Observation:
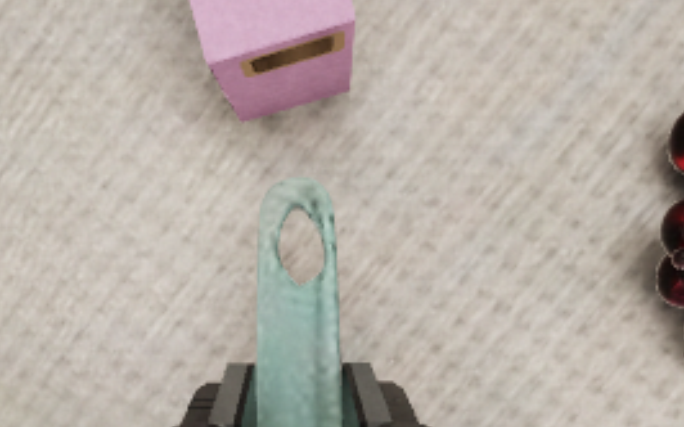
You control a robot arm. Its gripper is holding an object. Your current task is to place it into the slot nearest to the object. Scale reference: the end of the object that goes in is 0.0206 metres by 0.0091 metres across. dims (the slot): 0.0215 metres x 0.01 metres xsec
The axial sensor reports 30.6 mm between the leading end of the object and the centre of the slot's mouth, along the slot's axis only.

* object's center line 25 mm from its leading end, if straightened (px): (322, 275)
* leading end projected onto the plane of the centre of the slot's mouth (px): (266, 59)
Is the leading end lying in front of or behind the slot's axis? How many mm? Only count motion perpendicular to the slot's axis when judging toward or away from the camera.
2.7 mm in front
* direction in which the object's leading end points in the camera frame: [-0.01, -1.00, -0.04]
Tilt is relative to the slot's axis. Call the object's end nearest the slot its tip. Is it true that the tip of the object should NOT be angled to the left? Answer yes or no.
no
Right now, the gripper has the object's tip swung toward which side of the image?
Right
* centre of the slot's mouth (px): (293, 55)
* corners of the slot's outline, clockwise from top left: (249, 60), (334, 35), (334, 50), (254, 74)
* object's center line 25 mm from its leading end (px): (298, 279)
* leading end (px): (297, 179)
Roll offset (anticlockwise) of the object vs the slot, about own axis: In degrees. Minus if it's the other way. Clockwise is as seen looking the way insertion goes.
-4
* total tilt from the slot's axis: 14°
